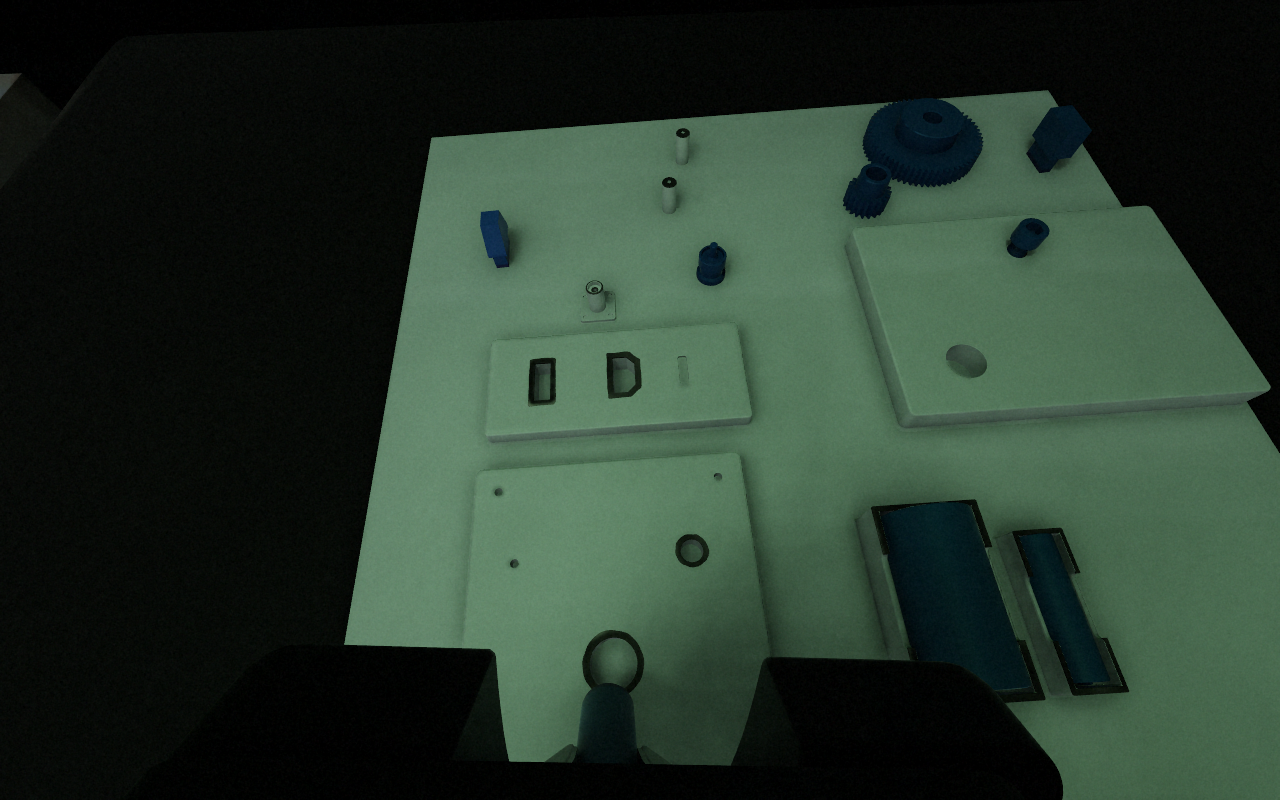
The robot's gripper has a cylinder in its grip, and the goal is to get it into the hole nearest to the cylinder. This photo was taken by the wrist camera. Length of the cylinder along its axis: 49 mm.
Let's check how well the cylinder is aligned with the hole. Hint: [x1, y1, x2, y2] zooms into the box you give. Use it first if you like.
[530, 580, 750, 800]
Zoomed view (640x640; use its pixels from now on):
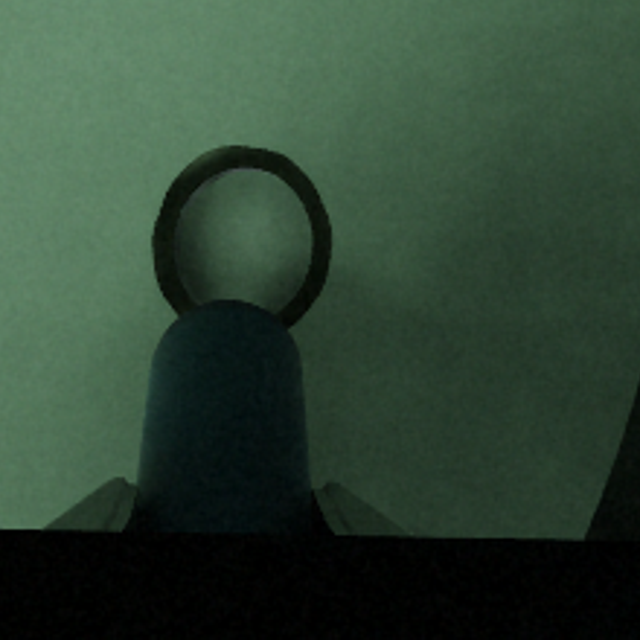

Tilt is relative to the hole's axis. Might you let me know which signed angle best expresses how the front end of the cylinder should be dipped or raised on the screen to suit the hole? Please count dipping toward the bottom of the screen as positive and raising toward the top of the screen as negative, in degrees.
+23°

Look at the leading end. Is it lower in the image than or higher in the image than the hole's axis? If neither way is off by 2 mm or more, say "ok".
Lower

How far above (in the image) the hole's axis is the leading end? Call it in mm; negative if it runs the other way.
-13

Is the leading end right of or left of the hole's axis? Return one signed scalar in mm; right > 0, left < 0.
1

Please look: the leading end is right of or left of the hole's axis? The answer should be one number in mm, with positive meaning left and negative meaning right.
-1

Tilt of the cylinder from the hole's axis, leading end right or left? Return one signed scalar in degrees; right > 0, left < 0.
-5

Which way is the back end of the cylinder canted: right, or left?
It's canted right.

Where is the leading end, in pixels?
(226, 376)

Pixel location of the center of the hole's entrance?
(242, 243)

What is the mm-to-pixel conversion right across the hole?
8.2

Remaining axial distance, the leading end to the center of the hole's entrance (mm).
Hard to tell when looking along the axis: about 18 to 40 mm. A look from the side would help.

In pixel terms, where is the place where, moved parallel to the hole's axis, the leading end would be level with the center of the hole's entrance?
(245, 365)

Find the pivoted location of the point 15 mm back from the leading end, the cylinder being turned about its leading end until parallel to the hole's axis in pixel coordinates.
(211, 385)
